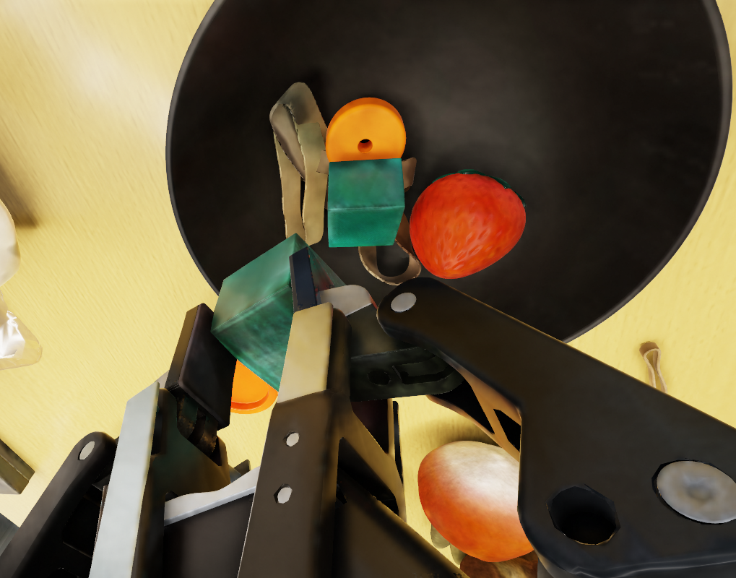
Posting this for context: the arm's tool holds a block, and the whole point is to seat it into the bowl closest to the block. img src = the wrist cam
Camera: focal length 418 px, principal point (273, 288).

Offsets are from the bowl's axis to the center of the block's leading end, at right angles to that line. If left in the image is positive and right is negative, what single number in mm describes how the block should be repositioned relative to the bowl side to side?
-34.9 mm
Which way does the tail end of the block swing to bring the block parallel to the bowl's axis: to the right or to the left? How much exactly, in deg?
7° left
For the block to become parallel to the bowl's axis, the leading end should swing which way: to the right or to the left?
Right
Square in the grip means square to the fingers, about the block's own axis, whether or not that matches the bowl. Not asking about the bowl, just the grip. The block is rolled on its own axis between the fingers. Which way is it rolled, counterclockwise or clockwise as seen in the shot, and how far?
Counterclockwise, 9°
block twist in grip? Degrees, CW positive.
-9°
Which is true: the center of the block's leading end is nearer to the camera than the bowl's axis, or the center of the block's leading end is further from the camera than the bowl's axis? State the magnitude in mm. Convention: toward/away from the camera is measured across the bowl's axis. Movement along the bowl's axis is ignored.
30.9 mm further
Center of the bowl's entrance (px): (400, 213)
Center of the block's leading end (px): (291, 288)
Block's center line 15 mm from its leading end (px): (289, 315)
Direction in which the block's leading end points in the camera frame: [0.08, -0.63, 0.78]
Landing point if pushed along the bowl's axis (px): (295, 272)
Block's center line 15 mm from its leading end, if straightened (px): (284, 314)
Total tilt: 7°
